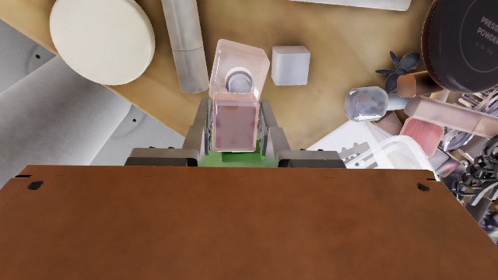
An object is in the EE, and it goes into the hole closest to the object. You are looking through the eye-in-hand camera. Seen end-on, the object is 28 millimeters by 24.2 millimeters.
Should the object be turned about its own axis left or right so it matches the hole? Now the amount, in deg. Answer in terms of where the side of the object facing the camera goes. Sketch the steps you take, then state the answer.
Across its leading end, its midline runs from (212, 144) to (253, 144)
Matched to the hole, that would run from (212, 143) to (253, 144)
So it's rolled about 2° right
Final answer: 2 deg left

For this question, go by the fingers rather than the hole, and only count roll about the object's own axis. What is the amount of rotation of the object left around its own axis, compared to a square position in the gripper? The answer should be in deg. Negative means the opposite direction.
-3

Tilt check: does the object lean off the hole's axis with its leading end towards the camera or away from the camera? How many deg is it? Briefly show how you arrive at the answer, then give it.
Leading end at (233, 144)
30 mm back along its center line: (235, 101)
If it were straight, that would be at (231, 104)
The difference has a component of 2.6 px away from the camera
At about 0.67 px/mm, that's 2.6 / 0.67 = 3.9 mm
Its back end leans asin(3.9 / 30) = 7° that way, so its leading end points towards the camera
Final answer: 7 deg towards

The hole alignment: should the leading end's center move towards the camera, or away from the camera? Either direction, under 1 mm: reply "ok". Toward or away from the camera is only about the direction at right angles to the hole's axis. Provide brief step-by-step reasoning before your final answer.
Leading end at (233, 144), hole at (241, 150)
Gap along the axis ≈ 10.8 mm
Pushed straight in, it lands at (233, 157)
Its miss has a component of 6.5 px towards the camera
Scale that way ≈ 0.81 px/mm
Offset = 6.5 / 0.81 = 8.0 mm
Final answer: Away

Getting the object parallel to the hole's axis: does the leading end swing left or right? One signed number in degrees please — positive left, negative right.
-4

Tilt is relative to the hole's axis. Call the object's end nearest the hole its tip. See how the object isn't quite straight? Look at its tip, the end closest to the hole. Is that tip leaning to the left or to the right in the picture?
Left

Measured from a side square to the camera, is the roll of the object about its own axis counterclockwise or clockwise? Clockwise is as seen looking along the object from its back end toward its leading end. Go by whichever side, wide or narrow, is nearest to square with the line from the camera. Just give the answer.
Counterclockwise
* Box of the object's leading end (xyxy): [212, 136, 255, 152]
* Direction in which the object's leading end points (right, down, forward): [-0.07, 0.91, 0.42]
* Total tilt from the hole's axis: 9 deg
